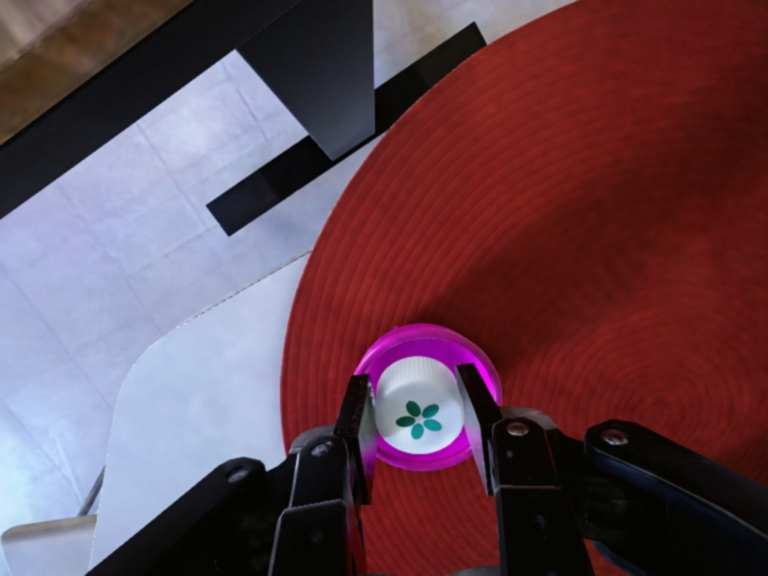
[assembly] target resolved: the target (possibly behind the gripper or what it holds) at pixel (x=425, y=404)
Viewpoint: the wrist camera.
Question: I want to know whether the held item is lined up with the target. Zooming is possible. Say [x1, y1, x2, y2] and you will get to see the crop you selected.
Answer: [240, 240, 510, 510]
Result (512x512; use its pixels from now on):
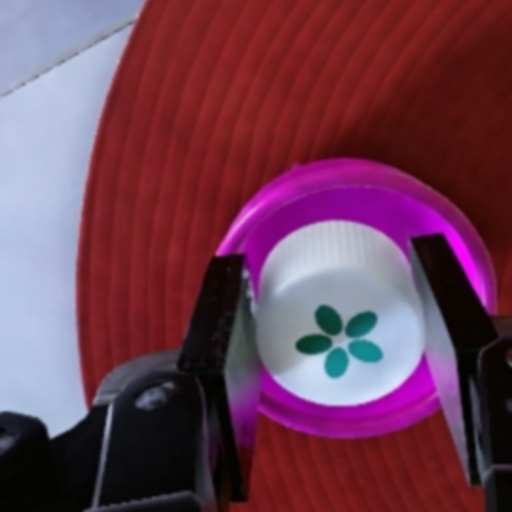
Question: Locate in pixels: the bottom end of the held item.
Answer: (335, 286)
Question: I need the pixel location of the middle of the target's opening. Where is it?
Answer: (352, 312)
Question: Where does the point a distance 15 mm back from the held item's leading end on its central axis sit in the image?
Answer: (340, 337)
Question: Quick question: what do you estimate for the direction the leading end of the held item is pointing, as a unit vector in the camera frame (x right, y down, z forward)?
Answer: [0.03, -0.33, 0.94]
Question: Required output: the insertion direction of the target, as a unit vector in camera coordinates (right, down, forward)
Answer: [-0.02, -0.21, 0.98]
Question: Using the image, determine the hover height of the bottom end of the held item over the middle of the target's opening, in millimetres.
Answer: 4.8 mm
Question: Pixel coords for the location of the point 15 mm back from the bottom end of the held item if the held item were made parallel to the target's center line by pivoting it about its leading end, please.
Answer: (345, 327)
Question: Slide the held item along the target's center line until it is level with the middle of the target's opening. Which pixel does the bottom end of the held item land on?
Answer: (333, 274)
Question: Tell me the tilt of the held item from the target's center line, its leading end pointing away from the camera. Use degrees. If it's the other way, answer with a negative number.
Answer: -6
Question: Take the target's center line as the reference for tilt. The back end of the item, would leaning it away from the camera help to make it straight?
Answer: No
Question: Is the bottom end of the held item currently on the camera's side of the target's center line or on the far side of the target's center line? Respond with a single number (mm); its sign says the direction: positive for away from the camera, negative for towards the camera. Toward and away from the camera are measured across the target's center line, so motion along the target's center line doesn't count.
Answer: -9.0
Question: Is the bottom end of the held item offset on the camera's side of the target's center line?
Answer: Yes
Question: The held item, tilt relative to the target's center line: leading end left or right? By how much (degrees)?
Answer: Right, 4°
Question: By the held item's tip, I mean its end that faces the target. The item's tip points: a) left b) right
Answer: b
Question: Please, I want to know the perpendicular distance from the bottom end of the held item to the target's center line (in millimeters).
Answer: 9.2 mm
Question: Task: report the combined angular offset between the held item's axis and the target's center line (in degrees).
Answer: 8°
